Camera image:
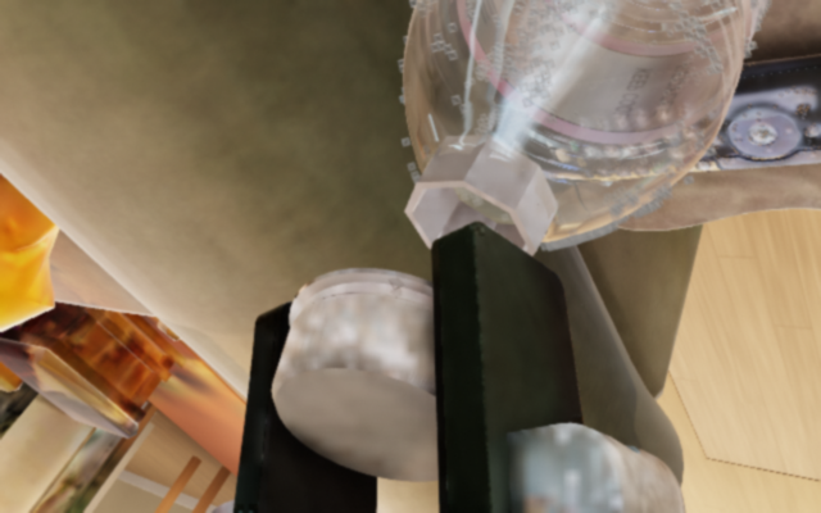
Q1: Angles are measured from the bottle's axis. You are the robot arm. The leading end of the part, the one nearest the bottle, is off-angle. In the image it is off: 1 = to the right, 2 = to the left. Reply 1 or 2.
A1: 2
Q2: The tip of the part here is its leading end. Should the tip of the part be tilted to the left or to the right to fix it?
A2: The tip should be tilted to the right.
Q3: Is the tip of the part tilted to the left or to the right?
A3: The tip is tilted to the left.
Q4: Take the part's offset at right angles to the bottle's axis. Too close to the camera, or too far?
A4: Too close.
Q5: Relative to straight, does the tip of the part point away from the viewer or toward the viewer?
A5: away
